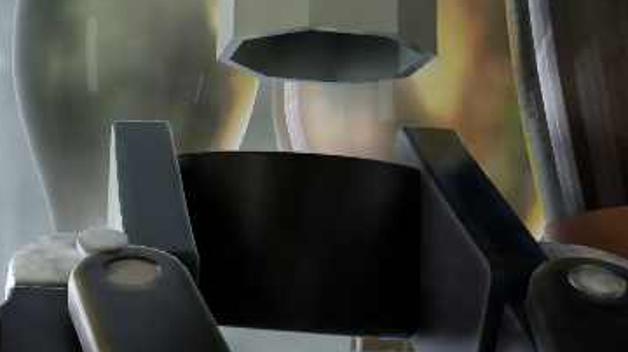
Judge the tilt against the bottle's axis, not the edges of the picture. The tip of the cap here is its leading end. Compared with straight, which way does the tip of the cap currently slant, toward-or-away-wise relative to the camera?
Toward the camera
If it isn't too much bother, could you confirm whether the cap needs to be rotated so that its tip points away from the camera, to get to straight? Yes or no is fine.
Yes
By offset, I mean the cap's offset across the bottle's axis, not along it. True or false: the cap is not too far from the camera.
False
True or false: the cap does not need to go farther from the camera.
True
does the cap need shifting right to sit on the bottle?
yes
